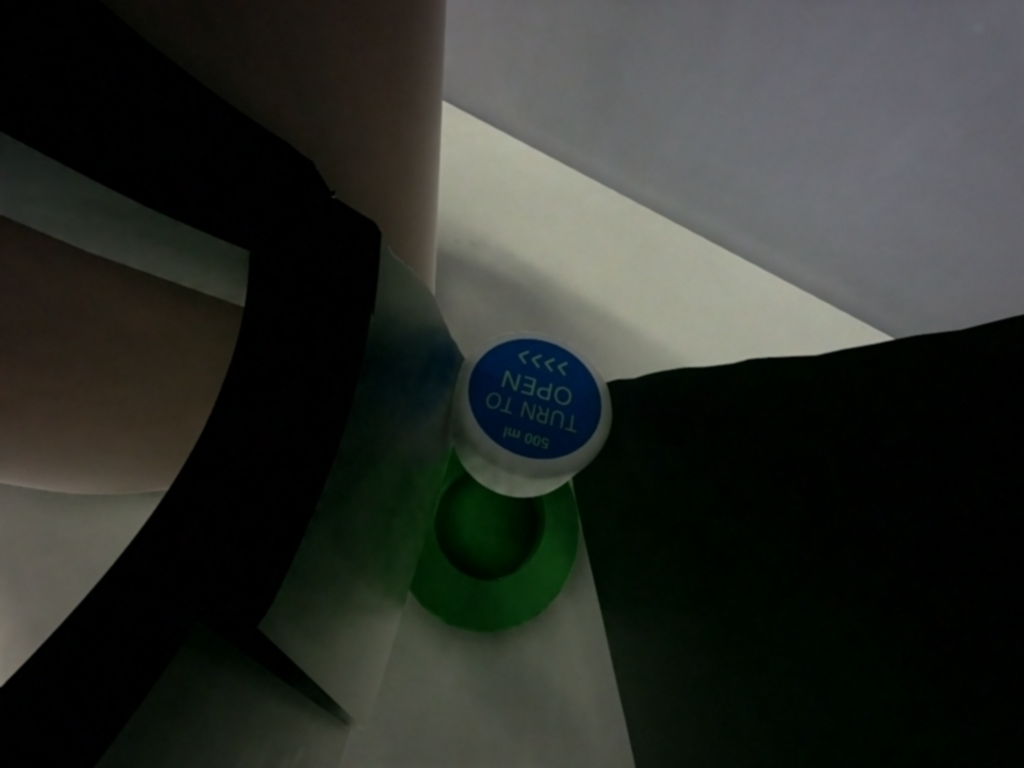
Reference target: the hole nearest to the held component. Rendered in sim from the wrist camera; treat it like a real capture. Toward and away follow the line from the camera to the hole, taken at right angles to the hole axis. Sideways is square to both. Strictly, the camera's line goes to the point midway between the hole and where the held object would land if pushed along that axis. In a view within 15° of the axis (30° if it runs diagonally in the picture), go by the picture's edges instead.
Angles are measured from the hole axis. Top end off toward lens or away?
toward
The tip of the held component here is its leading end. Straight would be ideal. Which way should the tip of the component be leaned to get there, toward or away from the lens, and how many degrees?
Toward the lens, 3°
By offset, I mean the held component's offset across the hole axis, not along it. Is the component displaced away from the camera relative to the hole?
Yes
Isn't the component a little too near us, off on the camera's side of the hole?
No
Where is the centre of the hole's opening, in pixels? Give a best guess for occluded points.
(491, 513)
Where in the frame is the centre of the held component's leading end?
(519, 427)
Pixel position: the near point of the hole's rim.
(460, 571)
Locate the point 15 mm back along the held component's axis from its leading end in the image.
(534, 396)
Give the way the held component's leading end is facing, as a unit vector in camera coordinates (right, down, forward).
[-0.16, 0.50, 0.85]
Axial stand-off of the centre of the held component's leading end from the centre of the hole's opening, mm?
Hard to tell when looking along the axis: roughly 25 to 36 mm. A look from the side would help.
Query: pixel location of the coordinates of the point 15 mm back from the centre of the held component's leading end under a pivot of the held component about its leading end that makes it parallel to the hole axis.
(536, 393)
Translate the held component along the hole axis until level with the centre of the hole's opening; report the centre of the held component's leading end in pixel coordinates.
(499, 469)
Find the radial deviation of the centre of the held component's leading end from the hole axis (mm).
13 mm
